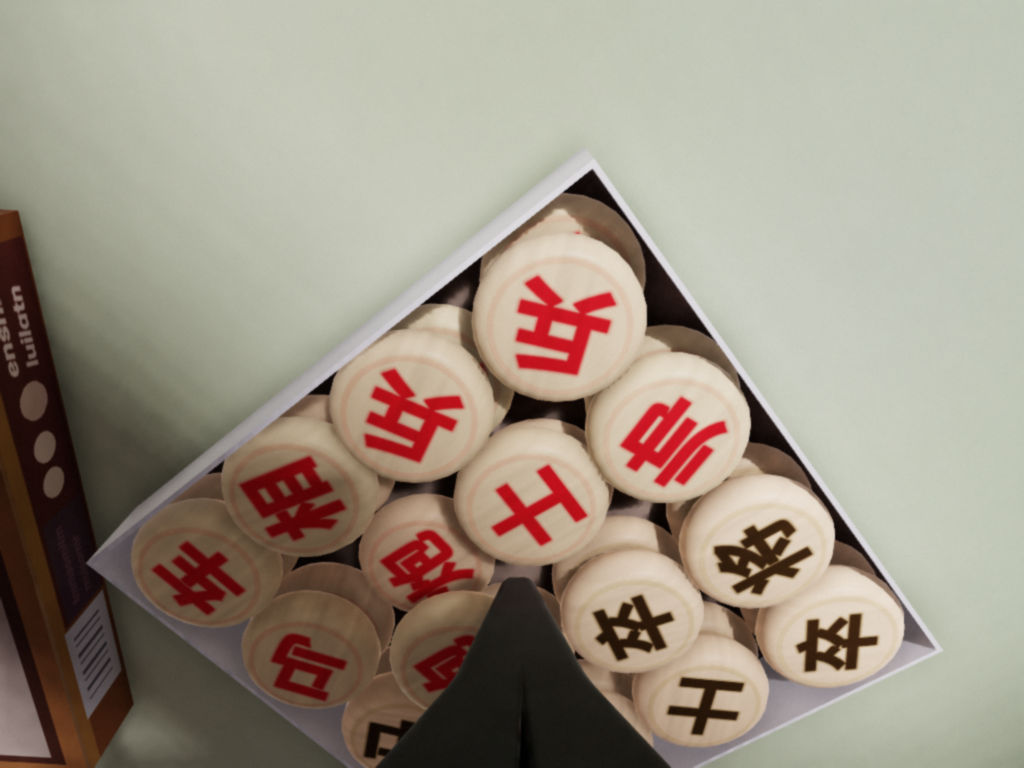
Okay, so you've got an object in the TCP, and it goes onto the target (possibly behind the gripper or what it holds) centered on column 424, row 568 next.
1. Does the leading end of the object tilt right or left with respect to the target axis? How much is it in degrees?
0°
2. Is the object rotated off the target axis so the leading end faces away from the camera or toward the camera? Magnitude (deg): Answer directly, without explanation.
Toward, 1°
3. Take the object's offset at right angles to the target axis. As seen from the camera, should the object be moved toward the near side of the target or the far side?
near
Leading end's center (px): (466, 638)
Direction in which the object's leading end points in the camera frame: [0.02, -0.42, 0.91]
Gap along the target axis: 9 mm
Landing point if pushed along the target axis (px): (469, 605)
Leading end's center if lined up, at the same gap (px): (418, 600)
